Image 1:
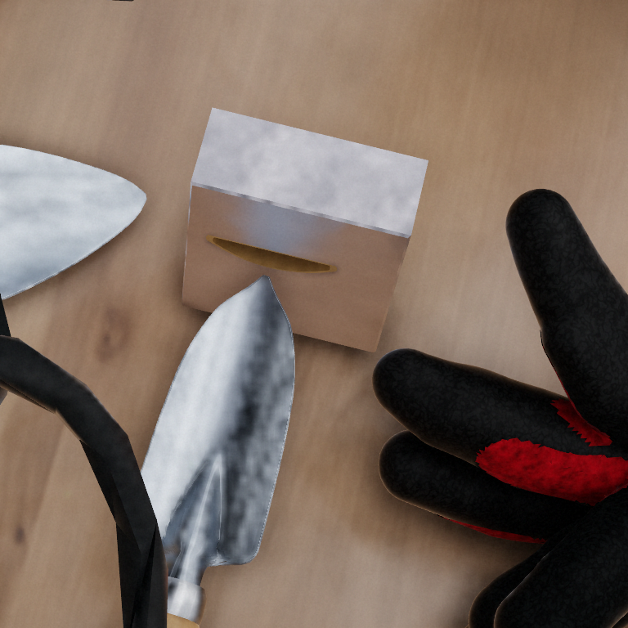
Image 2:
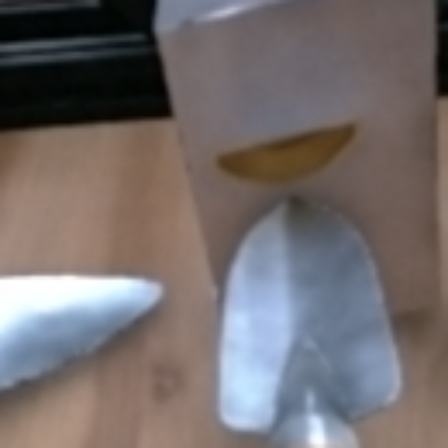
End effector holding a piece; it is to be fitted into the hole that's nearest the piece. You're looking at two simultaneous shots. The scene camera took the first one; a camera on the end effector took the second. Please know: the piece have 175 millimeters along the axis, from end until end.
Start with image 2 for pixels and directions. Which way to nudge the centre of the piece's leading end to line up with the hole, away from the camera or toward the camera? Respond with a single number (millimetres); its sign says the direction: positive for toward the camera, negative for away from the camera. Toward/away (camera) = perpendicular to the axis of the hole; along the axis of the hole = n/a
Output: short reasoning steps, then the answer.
Image 2: leading end at [291, 196], hole at [287, 161]
Image 1: leading end at [266, 275], hole at [270, 259]
Let g be the gap along the axis, d the offset away from image 2's camera, and s the offset to the right in image 2
s ≈ 0.0 mm
In image 2 it looks 6.5 mm out along the axis: 0.37 g + 0.93 d = 6.5
In image 1 it looks 4.1 mm out along the axis: 0.9 g + 0.44 d - 0.01 s = 4.1
Solving: g = 1.4 mm, d = 6.4 mm
Answer: 6.4

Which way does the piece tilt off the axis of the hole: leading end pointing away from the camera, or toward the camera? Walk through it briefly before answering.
Leading end at [291, 196]
50 mm back along its center line: [303, 354]
If it were straight, that would be at [306, 323]
The difference has a component of 31.6 px away from the camera
At about 5.14 px/mm, that's 31.6 / 5.14 = 6.1 mm
Its back end leans asin(6.1 / 50) = 7° that way, so its leading end points toward the camera
Answer: toward

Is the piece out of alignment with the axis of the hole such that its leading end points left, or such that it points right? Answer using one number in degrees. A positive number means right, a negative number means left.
1
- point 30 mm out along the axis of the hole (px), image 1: [240, 372]
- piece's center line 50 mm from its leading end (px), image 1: [209, 472]
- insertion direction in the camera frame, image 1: [0.22, -0.88, 0.42]
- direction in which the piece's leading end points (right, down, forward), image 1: [0.26, -0.92, 0.31]
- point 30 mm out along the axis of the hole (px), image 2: [295, 229]
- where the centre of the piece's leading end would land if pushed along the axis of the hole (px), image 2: [290, 193]
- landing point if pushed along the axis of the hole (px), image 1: [267, 270]
